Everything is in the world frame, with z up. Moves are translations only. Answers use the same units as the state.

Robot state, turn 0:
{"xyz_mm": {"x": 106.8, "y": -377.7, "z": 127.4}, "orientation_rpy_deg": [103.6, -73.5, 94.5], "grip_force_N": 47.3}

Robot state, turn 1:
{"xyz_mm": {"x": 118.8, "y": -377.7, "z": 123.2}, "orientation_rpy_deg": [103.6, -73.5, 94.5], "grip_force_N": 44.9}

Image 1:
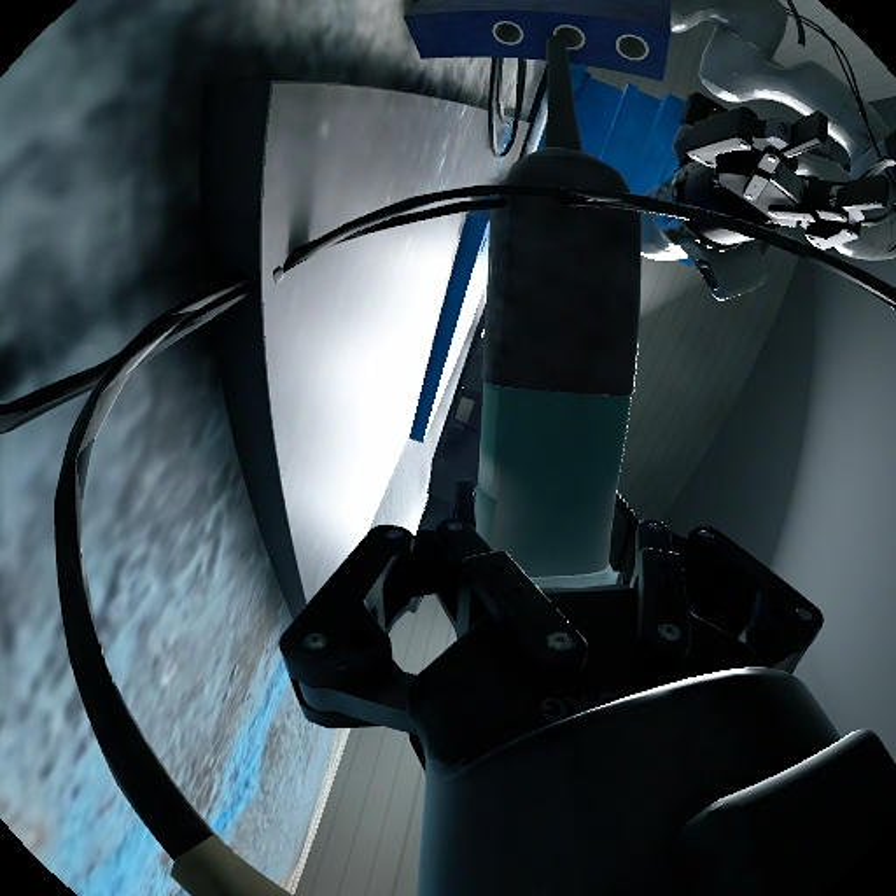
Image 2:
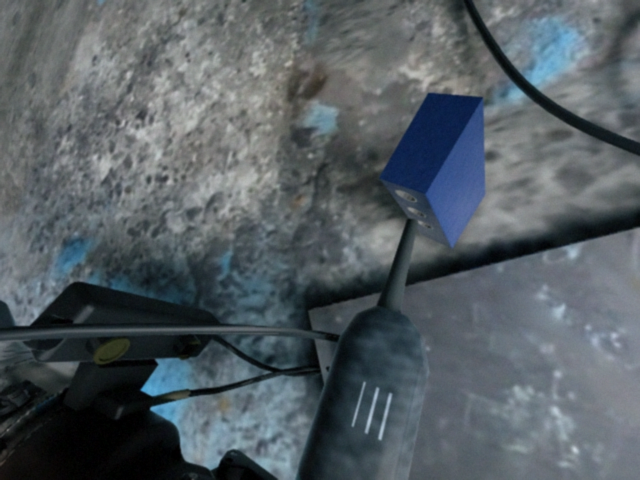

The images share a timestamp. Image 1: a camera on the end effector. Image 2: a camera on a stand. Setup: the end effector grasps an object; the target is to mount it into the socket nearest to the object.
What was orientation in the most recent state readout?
[103.6, -73.5, 94.5]
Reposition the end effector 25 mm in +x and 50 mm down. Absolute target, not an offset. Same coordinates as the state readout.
{"x": 143.8, "y": -377.7, "z": 73.2}
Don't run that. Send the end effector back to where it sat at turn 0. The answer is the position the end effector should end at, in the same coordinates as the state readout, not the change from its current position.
{"x": 106.8, "y": -377.7, "z": 127.4}
